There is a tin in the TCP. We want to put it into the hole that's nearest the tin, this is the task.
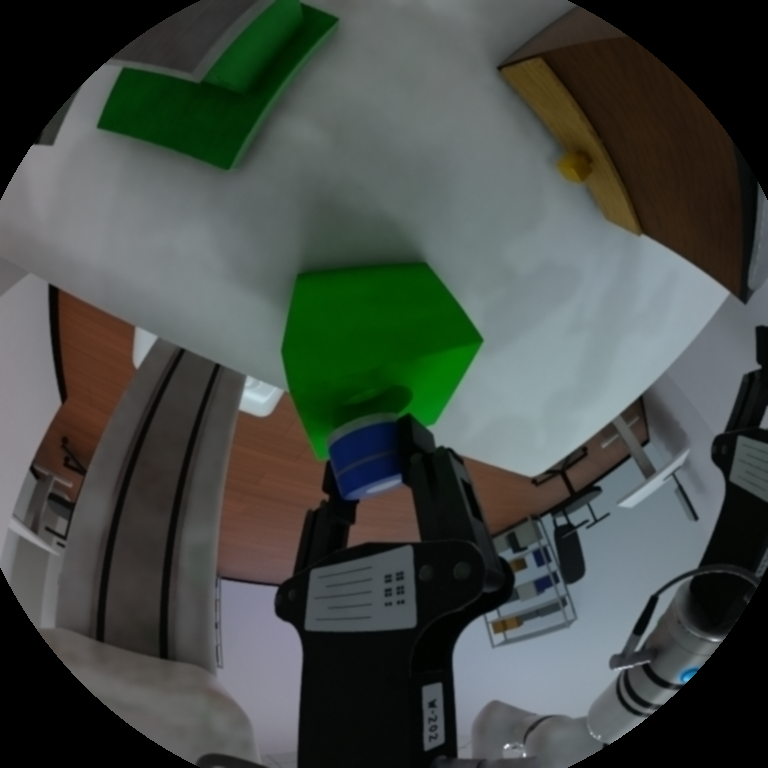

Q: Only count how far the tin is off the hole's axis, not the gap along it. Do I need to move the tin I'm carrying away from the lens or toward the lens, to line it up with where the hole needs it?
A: I need to move it away from the lens.
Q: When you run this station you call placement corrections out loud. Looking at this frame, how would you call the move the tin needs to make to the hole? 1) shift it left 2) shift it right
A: 2
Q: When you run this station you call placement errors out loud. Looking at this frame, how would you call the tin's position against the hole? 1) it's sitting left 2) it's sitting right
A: 1
